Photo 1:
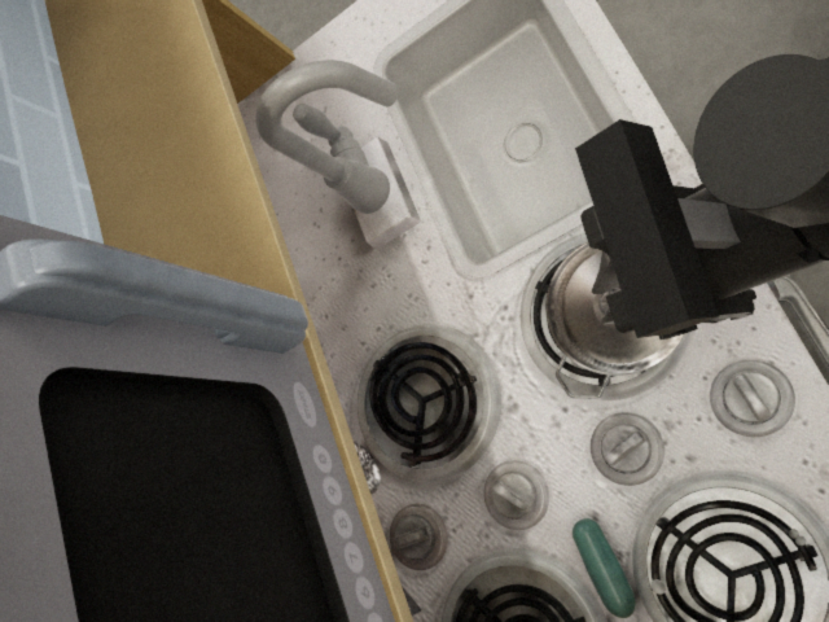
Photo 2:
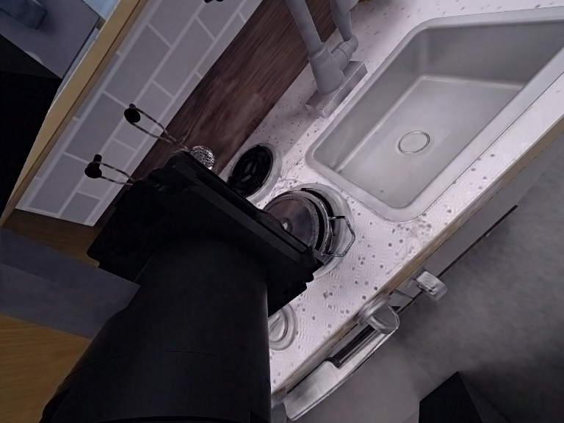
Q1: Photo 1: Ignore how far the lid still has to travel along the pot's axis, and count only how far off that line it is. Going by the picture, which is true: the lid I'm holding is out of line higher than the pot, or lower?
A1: lower
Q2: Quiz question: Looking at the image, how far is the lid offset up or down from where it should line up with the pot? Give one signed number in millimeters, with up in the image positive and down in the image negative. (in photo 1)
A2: -2.7 mm
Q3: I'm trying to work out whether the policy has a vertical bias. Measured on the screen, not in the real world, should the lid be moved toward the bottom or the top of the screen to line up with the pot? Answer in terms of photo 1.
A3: Top
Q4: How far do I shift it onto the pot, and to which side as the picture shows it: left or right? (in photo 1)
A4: 3.8 mm to the left
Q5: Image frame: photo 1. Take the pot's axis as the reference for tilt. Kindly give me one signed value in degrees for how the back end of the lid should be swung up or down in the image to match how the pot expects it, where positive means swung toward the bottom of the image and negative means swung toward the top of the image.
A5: -4°
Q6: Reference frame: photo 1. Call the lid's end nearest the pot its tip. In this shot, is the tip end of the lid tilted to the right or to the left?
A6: It's tilted to the right.
